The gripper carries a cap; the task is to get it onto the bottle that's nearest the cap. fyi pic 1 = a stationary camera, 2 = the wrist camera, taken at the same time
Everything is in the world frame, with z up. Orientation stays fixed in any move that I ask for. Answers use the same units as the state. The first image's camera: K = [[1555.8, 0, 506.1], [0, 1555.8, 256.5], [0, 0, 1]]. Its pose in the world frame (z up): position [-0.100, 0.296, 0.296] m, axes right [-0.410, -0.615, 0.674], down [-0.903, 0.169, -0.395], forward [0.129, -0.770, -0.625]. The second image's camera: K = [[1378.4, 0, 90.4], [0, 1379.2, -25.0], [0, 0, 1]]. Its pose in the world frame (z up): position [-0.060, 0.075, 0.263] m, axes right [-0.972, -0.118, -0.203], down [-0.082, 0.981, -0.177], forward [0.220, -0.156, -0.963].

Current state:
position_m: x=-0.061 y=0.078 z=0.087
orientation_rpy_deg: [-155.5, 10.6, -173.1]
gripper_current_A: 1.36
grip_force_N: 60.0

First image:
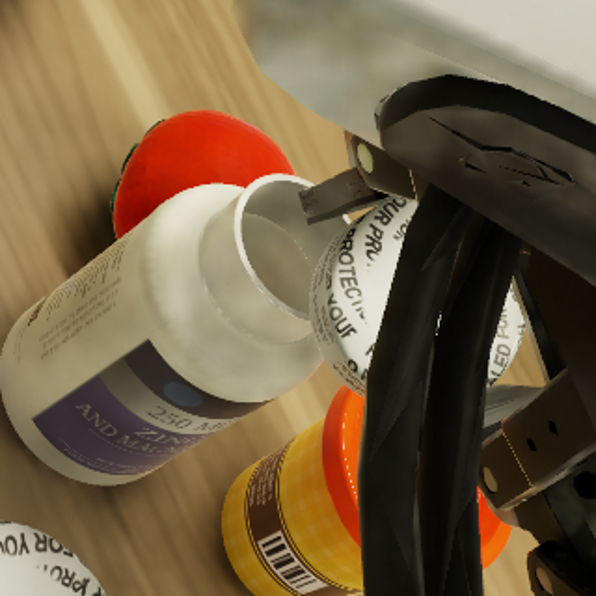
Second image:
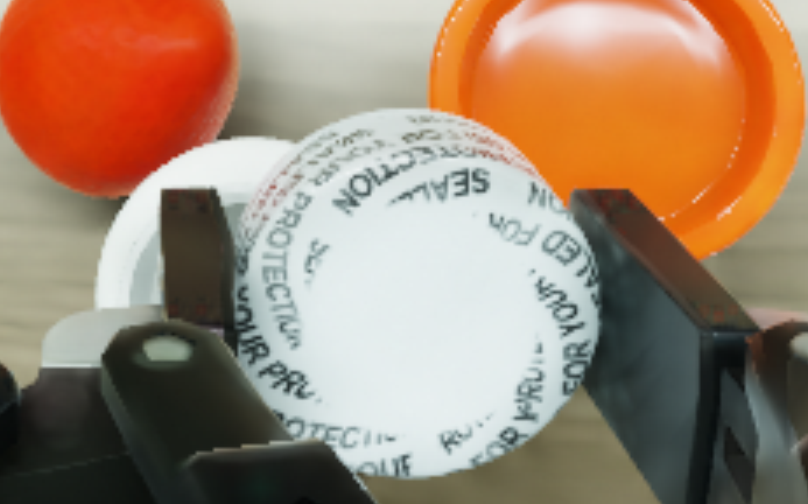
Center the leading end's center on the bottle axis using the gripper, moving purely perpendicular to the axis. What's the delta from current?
x=0.019 y=0.009 z=0.000
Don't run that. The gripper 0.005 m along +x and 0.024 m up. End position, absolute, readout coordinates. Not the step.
x=-0.056 y=0.078 z=0.111
